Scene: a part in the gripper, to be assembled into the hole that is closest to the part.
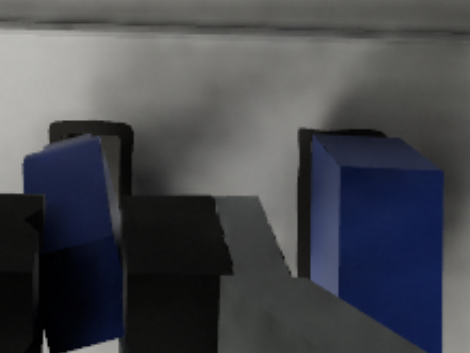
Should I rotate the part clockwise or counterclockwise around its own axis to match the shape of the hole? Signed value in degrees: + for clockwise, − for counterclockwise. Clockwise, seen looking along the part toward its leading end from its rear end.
+16
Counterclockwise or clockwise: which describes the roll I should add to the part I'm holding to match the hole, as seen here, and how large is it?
Clockwise, 16°.
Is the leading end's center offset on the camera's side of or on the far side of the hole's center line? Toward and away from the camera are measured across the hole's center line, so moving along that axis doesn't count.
Camera's side
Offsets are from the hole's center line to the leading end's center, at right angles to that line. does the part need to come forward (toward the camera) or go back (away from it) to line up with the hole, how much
back, 2 mm
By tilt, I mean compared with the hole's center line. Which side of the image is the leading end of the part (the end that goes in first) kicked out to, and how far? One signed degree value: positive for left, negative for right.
3°
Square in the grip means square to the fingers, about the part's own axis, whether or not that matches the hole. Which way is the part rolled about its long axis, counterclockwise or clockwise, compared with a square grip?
Counterclockwise
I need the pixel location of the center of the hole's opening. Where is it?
(89, 207)
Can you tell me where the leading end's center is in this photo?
(85, 208)
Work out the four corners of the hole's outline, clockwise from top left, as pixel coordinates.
(60, 133), (120, 135), (117, 282), (57, 280)
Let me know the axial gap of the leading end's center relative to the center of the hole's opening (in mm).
7 mm
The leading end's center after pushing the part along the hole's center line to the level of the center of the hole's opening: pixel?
(88, 192)
